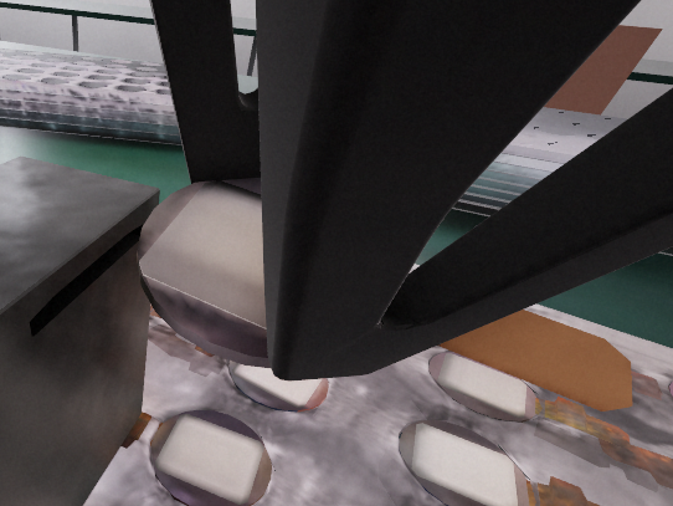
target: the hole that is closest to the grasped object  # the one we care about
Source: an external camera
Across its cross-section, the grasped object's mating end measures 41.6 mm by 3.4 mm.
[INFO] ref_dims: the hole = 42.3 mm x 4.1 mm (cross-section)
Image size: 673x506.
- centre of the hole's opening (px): (96, 269)
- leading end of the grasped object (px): (151, 216)
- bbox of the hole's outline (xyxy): [31, 224, 143, 336]
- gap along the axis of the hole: 9.2 mm
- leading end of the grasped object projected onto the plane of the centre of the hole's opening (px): (105, 204)
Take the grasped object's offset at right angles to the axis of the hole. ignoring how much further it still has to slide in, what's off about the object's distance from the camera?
it's too close
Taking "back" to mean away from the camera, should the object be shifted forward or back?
back
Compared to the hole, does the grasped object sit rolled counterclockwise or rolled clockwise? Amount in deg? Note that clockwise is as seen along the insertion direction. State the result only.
14 degrees counterclockwise
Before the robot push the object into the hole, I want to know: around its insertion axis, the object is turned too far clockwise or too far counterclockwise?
Too far counterclockwise
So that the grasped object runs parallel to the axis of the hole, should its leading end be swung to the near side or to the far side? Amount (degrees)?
1 degree to the near side
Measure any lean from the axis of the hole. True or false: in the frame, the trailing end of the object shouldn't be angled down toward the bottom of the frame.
True
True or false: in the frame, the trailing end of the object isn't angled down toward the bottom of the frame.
False
